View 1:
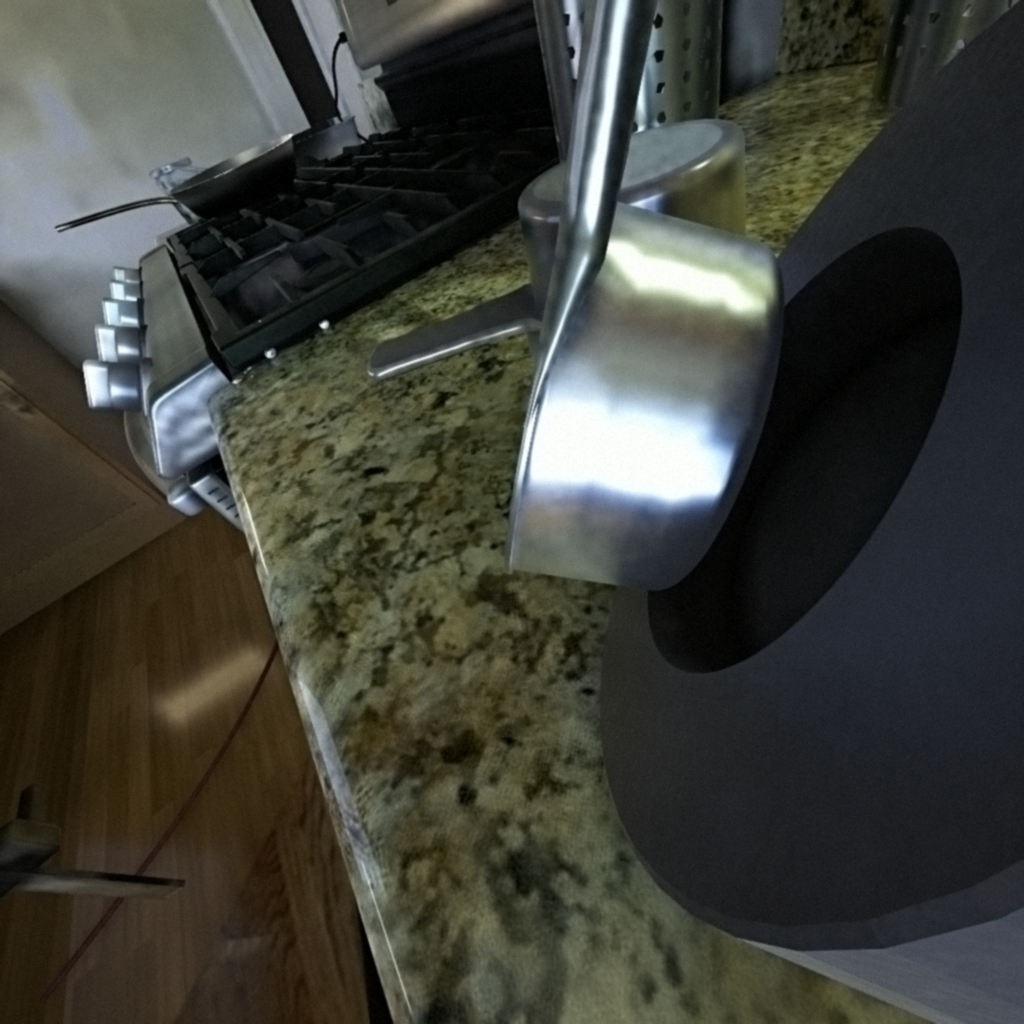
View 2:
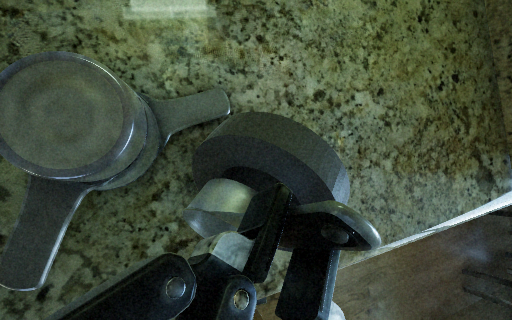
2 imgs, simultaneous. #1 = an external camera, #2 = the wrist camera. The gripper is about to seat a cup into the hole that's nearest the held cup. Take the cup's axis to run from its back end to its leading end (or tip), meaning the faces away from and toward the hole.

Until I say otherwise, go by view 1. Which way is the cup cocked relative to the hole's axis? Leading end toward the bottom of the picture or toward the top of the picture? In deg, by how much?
Up, 9°
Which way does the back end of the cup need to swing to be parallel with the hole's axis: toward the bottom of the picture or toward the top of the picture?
Up
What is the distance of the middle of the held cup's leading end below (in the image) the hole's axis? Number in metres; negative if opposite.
-0.0021
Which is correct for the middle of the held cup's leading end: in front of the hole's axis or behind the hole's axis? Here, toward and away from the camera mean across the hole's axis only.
Behind
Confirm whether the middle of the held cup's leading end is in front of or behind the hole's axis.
Behind
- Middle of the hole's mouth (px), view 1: (744, 464)
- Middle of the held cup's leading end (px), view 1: (697, 431)
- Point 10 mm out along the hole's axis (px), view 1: (681, 440)
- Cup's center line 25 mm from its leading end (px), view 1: (549, 401)
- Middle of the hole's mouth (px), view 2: (258, 202)
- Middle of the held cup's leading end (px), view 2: (243, 202)
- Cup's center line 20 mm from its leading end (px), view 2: (228, 229)
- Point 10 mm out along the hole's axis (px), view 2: (251, 213)
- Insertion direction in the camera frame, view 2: [0.44, -0.62, 0.65]
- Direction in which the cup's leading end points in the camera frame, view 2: [0.42, -0.73, 0.53]
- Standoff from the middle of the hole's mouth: 0.0063 m
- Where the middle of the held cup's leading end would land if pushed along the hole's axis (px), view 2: (247, 196)
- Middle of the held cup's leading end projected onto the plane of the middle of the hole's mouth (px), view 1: (733, 445)
